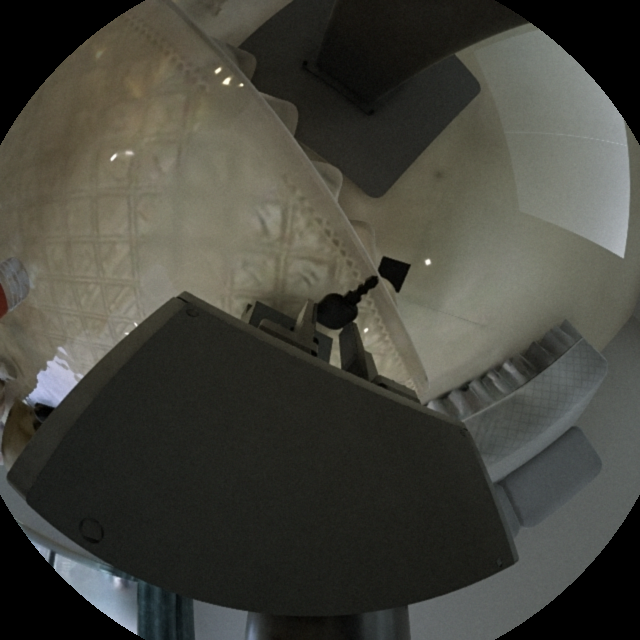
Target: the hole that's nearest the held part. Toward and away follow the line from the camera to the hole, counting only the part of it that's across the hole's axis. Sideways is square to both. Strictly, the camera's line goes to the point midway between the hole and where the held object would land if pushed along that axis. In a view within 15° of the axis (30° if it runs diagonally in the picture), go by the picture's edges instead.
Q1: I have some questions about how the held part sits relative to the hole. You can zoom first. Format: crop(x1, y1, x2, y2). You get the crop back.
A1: crop(230, 240, 420, 430)
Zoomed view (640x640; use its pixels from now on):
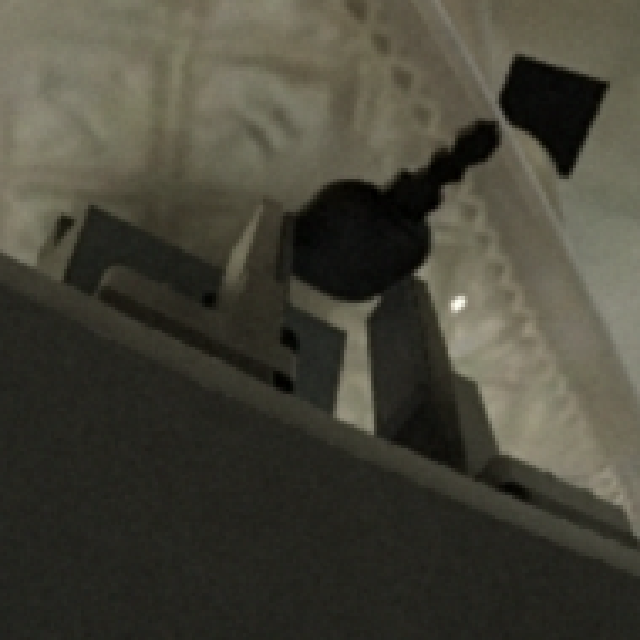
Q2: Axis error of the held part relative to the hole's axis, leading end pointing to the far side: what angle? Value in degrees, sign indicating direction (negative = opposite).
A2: 7
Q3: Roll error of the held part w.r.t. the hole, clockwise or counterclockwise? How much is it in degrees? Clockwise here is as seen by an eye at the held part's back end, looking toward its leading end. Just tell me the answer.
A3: 7 degrees clockwise
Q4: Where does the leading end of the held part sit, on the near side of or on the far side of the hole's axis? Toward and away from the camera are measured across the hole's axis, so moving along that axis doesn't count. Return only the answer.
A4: Far side
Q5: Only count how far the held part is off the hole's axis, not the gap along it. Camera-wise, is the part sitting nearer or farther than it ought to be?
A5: farther
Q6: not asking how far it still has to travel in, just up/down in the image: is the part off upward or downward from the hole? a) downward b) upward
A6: b
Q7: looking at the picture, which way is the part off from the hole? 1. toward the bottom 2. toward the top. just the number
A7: 2
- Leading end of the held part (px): (311, 276)
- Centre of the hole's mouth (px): (250, 328)
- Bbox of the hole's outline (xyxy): [199, 292, 298, 362]
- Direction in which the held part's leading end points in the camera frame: [-0.45, 0.37, 0.81]
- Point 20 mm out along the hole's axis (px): (297, 298)
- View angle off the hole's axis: 38 degrees
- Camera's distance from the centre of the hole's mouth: 20.3 cm
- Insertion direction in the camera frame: [-0.56, 0.38, 0.74]
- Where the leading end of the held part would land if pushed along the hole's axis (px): (266, 306)
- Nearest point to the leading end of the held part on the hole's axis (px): (296, 298)
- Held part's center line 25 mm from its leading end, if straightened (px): (380, 230)
